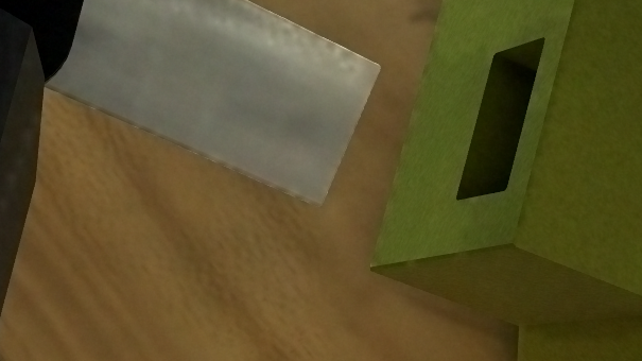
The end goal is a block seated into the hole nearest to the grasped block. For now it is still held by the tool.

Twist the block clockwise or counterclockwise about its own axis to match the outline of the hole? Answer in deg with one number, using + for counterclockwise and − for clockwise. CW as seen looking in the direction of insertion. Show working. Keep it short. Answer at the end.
Across its leading end, its midline runs from (302, 201) to (363, 60)
Matched to the hole, that would run from (311, 202) to (354, 60)
So it's rolled about 14° clockwise
Answer: 14
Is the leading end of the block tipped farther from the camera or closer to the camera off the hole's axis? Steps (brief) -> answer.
If it were straight, the block would be seen about 69° from end-on
It's seen about 64° from end-on
Its rear end leans 69 - 64 = 5° closer to the camera, so its leading end points farther from the camera
Answer: Farther
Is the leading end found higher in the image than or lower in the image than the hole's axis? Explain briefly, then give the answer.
Leading end at (333, 130), hole at (500, 119)
Gap along the axis ≈ 27.0 mm
Pushed straight in, it lands at (474, 187)
Its miss has a component of 72.2 px down in the image
Scale that way ≈ 6.04 px/mm
Offset = 72.2 / 6.04 = 12.0 mm
Answer: Lower
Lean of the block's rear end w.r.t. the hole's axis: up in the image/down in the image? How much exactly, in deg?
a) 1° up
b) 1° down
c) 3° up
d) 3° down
c
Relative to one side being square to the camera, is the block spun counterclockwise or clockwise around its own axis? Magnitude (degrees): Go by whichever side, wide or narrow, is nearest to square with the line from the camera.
3° counterclockwise
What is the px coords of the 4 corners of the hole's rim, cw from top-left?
(494, 53), (546, 35), (506, 190), (455, 201)
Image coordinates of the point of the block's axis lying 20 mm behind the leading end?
(229, 82)
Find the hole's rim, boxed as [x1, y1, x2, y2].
[455, 35, 546, 201]
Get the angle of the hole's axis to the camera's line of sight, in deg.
65
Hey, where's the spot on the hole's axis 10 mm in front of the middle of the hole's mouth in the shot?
(449, 98)
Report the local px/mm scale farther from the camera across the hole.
2.6
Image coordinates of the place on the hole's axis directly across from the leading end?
(359, 61)
